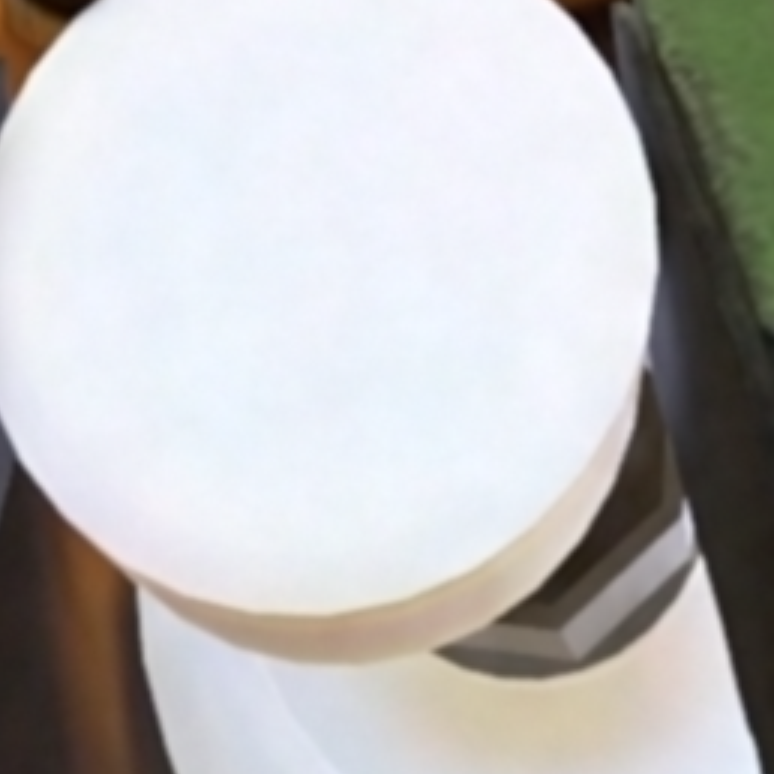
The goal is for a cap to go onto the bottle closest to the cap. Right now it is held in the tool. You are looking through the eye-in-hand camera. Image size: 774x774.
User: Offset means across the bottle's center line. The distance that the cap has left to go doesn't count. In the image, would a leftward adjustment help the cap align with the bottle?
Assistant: No
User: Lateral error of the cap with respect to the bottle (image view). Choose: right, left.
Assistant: Left
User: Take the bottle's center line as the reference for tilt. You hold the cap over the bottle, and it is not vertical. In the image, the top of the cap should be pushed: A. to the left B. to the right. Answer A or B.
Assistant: A
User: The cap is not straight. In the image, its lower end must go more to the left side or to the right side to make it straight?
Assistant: right
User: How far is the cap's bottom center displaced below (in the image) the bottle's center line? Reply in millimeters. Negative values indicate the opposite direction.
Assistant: 2
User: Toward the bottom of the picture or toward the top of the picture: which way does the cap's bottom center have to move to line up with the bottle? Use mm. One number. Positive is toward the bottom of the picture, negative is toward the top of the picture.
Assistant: -2
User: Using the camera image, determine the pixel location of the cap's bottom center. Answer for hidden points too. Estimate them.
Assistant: [342, 327]
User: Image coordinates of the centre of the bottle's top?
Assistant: [495, 409]
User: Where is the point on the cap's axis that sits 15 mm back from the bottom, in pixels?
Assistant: [317, 249]
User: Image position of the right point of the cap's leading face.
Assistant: [641, 323]
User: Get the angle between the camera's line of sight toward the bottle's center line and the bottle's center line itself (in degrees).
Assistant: 13
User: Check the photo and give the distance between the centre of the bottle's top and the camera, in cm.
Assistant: 15.2 cm
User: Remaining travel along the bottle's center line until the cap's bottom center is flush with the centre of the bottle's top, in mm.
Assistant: Can't tell exactly when looking along the axis: about 27 to 44 mm. A side view would settle it.
